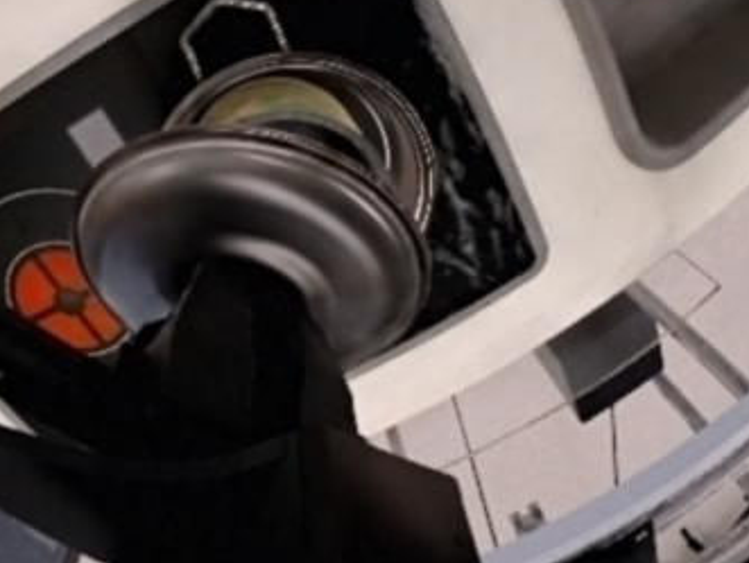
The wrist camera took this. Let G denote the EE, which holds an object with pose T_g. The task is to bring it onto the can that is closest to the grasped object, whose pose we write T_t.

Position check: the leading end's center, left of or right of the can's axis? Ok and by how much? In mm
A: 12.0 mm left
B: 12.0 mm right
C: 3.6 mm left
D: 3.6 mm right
A
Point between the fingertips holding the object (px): [231, 314]
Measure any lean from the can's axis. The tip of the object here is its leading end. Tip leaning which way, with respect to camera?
Toward the camera.
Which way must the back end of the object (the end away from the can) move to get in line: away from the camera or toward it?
Toward it
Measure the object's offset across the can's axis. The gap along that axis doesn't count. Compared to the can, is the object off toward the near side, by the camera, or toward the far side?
Toward the far side, 1.7 mm.
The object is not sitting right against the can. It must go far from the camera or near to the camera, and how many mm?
Near to the camera, by 1.7 mm.
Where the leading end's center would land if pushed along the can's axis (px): [244, 230]
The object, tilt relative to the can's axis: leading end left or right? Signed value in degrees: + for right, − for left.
+11
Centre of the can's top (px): [285, 222]
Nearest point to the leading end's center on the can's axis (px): [292, 268]
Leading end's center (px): [243, 277]
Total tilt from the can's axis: 20°
